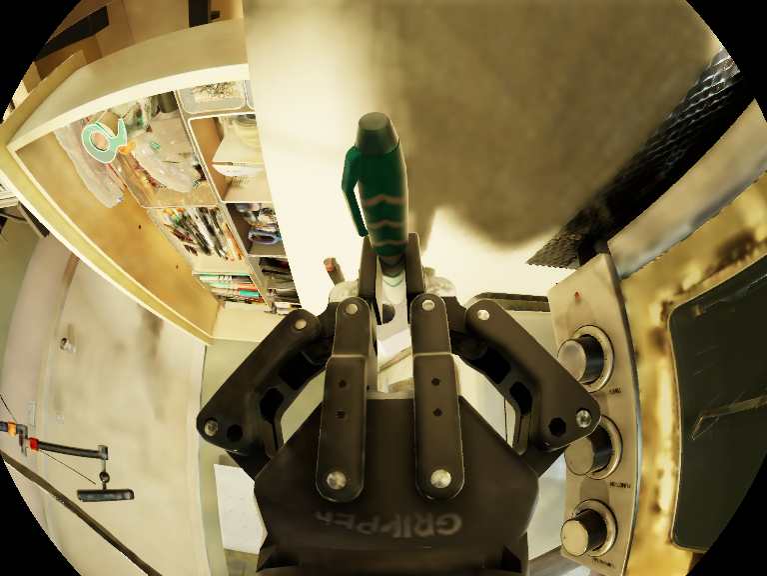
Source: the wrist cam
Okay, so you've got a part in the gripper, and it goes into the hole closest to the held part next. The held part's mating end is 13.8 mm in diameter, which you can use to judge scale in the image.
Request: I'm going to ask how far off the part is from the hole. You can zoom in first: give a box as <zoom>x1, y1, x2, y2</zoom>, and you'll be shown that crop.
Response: <zoom>330, 250, 430, 350</zoom>
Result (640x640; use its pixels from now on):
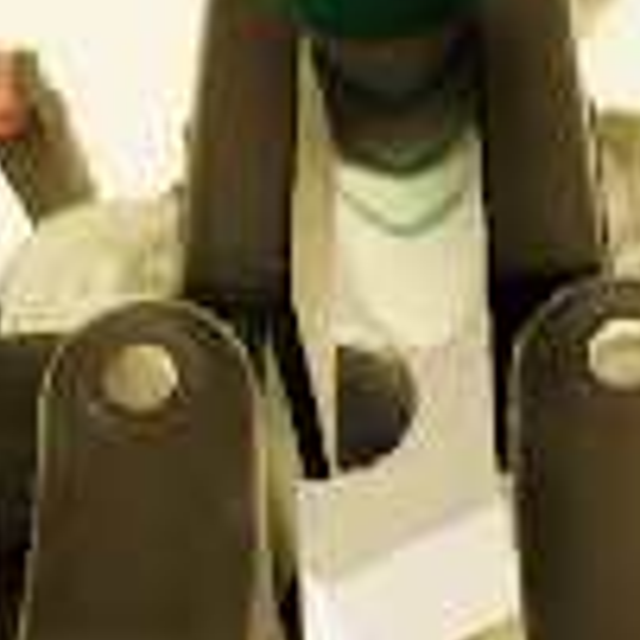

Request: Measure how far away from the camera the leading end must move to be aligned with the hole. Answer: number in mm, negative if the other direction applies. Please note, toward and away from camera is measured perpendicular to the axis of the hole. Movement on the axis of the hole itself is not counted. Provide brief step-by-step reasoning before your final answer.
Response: Leading end at (423, 310), hole at (341, 399)
Gap along the axis ≈ 17.7 mm
Pushed straight in, it lands at (430, 366)
Its miss has a component of 14.8 px away from the camera
Scale that way ≈ 8.12 px/mm
Offset = 14.8 / 8.12 = 1.8 mm
So: -1.8

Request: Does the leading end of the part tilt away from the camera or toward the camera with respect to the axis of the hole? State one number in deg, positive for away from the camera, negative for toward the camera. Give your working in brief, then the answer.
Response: If it were straight, the part would be seen about 22° from end-on
It's seen about 17° from end-on
Its tail end leans 22 - 17 = 5° toward the camera, so its leading end points away from the camera
So: 5

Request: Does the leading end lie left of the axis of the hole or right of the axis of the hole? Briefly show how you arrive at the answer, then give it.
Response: Leading end at (423, 310), hole at (341, 399)
Gap along the axis ≈ 17.7 mm
Pushed straight in, it lands at (430, 366)
Its miss has a component of 94.1 px right
Scale that way ≈ 8.56 px/mm
Offset = 94.1 / 8.56 = 11.0 mm
So: Right

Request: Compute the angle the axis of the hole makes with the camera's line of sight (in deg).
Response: 19 degrees

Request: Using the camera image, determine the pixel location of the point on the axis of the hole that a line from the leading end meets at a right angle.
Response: (326, 346)
